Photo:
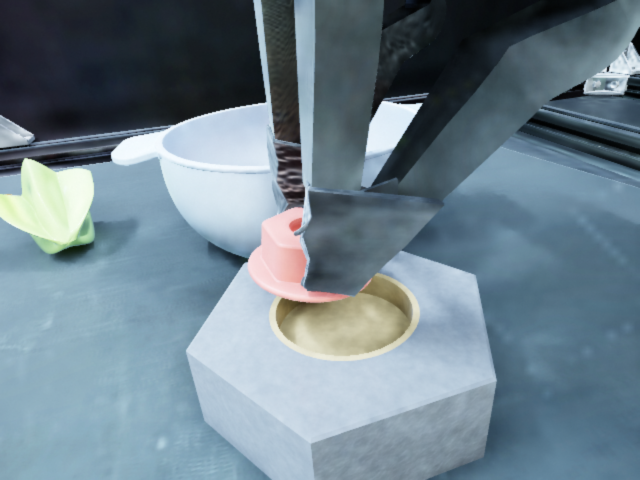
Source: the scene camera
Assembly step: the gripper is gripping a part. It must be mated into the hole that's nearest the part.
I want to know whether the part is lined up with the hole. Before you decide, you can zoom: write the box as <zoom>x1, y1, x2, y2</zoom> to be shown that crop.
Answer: <zoom>160, 140, 470, 450</zoom>
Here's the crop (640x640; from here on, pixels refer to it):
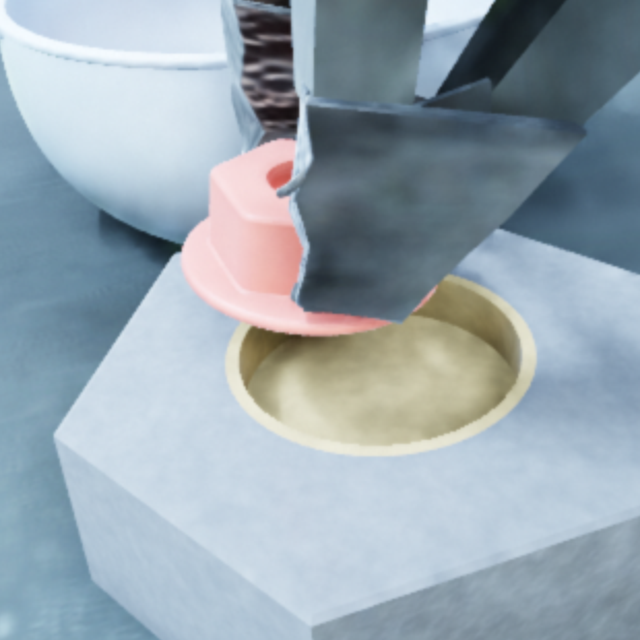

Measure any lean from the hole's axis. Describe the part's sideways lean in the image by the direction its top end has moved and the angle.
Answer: Right, 7°

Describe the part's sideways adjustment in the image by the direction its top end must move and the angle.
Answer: Left, 7°

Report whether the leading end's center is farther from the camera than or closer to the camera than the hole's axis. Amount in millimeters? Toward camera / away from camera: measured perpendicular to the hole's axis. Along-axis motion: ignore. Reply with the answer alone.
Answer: 5 mm farther

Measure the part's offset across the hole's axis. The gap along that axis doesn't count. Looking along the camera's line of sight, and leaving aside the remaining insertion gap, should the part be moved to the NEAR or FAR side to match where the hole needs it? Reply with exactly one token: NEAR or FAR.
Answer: NEAR

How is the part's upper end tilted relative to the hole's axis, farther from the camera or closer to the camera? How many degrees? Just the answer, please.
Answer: 1 degree farther
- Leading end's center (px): (311, 264)
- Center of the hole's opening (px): (378, 346)
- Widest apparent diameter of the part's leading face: 259 px
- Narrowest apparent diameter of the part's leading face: 133 px
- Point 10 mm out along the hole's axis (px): (375, 284)
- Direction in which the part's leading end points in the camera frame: [-0.06, 0.89, 0.45]
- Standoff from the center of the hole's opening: 11 mm
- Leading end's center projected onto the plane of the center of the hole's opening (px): (316, 330)
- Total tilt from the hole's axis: 7 degrees
